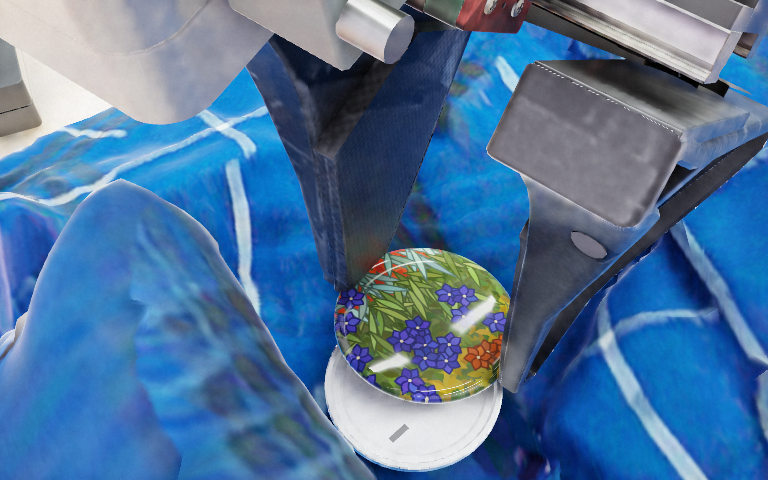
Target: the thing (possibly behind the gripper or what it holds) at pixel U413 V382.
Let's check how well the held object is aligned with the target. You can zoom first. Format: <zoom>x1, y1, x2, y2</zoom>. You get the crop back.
<zoom>250, 50, 680, 480</zoom>
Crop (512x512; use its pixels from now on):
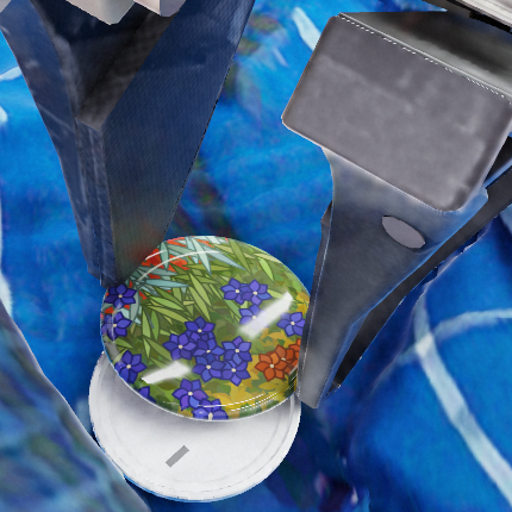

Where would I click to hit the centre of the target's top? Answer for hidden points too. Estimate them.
[195, 395]

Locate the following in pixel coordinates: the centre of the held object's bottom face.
[209, 327]

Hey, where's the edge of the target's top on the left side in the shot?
[88, 388]

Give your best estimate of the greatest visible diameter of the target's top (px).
213

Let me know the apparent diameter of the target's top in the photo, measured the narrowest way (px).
197

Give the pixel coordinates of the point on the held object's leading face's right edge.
[318, 338]

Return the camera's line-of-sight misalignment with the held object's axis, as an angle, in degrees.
35

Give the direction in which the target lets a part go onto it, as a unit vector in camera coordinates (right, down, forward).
[0.00, 0.52, 0.86]

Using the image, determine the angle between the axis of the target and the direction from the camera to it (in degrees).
23

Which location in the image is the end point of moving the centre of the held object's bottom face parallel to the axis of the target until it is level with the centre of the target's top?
[208, 337]

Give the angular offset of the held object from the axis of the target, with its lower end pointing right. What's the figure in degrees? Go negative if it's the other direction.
-4

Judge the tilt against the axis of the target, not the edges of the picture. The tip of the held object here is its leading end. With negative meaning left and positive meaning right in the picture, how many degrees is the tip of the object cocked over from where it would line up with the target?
-4°

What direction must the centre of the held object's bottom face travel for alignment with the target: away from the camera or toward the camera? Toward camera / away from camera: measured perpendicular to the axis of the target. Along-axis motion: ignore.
toward

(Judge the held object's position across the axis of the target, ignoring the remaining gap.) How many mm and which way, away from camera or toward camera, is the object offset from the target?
13 mm away from the camera.

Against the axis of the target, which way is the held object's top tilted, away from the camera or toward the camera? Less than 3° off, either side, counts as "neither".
away

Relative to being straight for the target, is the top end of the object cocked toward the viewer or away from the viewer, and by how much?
Away from the viewer, 9°
